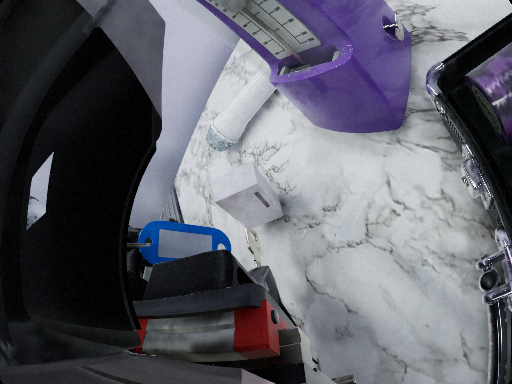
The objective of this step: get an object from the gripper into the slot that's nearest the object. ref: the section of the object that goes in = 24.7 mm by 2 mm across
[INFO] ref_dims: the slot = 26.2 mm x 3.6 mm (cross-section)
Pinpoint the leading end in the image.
(250, 228)
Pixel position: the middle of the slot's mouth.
(262, 200)
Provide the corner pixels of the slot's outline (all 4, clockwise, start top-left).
(253, 193), (257, 191), (270, 206), (266, 207)
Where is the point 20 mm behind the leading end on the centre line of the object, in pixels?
(256, 253)
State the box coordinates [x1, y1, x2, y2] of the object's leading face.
[243, 223, 256, 233]
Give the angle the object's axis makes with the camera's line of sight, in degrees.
67°
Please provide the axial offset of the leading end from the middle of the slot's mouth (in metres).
0.0226 m
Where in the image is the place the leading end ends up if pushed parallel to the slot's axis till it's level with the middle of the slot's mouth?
(246, 204)
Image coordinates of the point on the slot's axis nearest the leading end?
(268, 224)
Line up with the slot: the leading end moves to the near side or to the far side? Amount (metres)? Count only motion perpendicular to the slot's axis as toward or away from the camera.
Near side, 0.0011 m
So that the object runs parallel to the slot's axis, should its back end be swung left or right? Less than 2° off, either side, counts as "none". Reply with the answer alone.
none
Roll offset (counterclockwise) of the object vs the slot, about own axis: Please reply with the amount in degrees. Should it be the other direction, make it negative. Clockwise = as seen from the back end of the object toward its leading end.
-3
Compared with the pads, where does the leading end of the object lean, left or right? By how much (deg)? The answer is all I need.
0°
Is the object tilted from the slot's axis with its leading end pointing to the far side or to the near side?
Near side
